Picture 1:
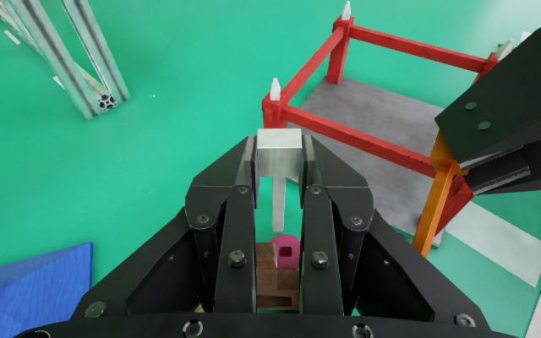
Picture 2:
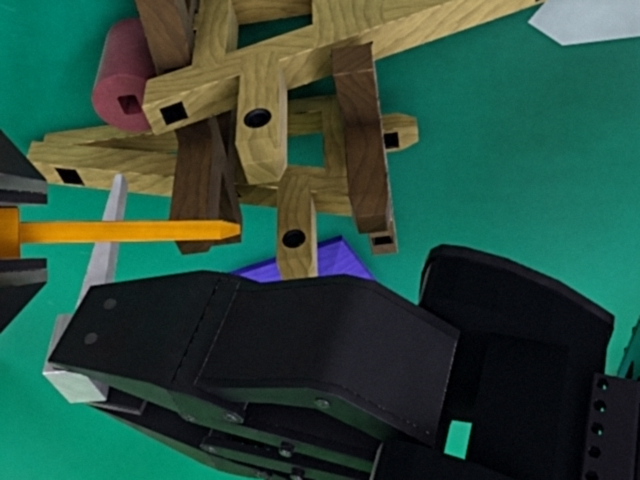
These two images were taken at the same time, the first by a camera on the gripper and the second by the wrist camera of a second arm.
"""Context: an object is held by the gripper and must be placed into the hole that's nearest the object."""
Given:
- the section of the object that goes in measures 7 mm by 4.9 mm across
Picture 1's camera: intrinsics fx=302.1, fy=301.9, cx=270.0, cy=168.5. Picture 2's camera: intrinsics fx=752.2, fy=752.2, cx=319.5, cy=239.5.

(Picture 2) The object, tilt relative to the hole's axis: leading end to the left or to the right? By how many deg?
Right, 1.3°

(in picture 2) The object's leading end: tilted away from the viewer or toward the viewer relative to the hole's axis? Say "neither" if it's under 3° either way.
neither

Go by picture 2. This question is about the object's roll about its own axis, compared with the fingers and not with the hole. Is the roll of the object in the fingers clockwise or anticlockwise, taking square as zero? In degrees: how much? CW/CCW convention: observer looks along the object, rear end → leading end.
Anticlockwise, 1.6°

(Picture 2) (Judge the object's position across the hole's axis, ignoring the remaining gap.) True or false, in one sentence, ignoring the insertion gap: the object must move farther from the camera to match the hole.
False, it must not move farther from the camera.
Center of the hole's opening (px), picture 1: (285, 251)
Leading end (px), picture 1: (277, 230)
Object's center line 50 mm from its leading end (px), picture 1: (278, 185)
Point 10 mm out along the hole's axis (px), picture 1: (285, 246)
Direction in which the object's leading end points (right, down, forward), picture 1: [0.01, 0.64, 0.77]
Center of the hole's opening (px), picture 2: (129, 104)
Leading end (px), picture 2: (122, 179)
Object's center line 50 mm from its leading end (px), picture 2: (97, 289)
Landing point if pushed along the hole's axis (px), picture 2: (134, 116)
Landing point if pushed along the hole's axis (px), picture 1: (277, 251)
